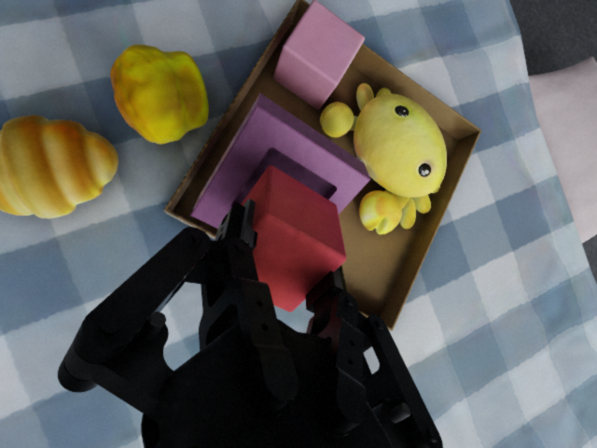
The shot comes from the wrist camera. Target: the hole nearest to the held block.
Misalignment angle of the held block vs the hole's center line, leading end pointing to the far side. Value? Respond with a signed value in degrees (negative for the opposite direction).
0

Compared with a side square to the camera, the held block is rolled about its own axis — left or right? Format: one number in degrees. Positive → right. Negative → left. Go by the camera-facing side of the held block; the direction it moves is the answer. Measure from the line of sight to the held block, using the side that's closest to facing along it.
33

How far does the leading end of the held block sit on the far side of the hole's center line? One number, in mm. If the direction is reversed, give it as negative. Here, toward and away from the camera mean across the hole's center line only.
4

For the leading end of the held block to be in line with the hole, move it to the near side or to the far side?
near side
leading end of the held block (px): (281, 213)
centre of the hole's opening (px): (283, 197)
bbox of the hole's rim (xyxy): [229, 146, 338, 240]
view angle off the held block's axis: 35°
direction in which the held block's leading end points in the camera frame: [-0.02, -0.59, 0.80]
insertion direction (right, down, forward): [-0.01, -0.59, 0.81]
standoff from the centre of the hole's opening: 12 mm
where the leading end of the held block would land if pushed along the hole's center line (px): (282, 202)
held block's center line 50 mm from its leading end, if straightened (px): (279, 268)
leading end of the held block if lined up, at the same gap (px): (282, 208)
